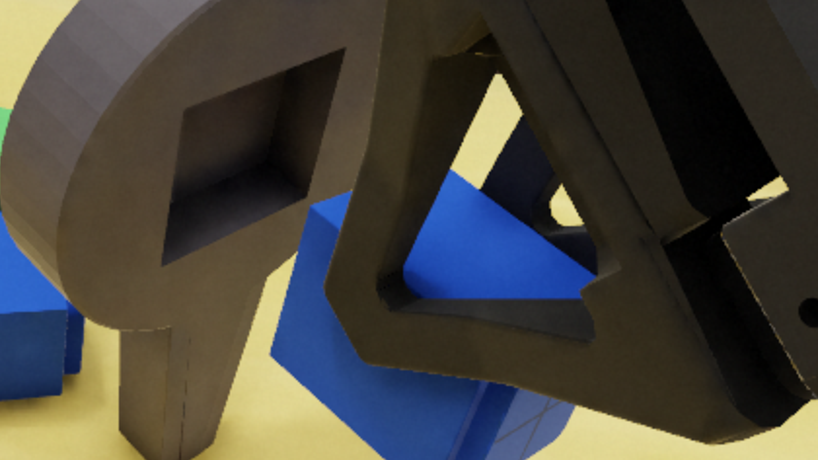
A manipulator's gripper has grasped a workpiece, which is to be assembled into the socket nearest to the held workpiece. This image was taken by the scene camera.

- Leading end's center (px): [354, 257]
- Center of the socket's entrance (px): [252, 158]
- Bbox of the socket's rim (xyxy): [160, 46, 346, 267]
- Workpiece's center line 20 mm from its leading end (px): [437, 325]
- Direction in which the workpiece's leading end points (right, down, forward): [-0.70, -0.59, 0.40]
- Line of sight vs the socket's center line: 59.7 deg
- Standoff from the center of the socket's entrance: 28.2 mm
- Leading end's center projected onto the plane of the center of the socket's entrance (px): [247, 159]
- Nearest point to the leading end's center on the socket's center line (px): [359, 255]
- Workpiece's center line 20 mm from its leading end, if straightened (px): [436, 331]
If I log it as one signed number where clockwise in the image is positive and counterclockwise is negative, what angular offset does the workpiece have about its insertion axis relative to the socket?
7.0°
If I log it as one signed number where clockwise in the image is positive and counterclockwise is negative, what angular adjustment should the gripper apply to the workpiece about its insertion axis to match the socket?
-7.0°
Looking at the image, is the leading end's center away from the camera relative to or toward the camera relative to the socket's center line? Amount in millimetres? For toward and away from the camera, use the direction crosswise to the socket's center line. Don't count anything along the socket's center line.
0.9 mm toward
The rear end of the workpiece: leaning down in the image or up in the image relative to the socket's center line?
Up
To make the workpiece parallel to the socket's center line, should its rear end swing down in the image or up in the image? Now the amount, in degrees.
2.6 deg down
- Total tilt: 5.1 deg
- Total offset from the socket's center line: 1.2 mm
